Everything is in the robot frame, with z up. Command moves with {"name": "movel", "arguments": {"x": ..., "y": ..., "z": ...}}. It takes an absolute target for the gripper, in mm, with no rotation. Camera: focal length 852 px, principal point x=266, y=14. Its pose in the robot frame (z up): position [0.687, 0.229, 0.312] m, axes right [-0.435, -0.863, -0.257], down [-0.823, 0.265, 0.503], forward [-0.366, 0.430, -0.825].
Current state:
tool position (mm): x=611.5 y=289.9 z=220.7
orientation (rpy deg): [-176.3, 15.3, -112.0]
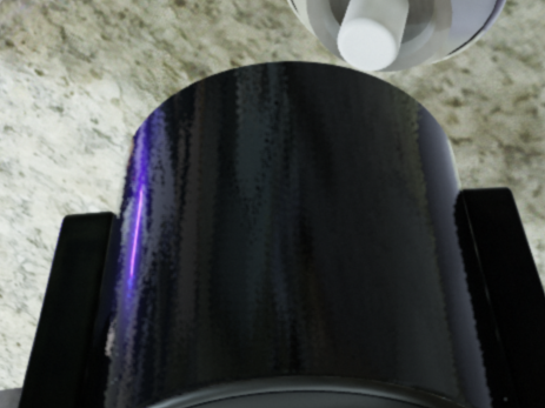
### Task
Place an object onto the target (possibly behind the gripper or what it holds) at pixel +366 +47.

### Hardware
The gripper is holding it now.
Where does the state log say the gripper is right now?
x=611.5 y=289.9 z=220.7

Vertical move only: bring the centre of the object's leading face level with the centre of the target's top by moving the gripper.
{"name": "movel", "arguments": {"x": 611.5, "y": 289.9, "z": 181.7}}
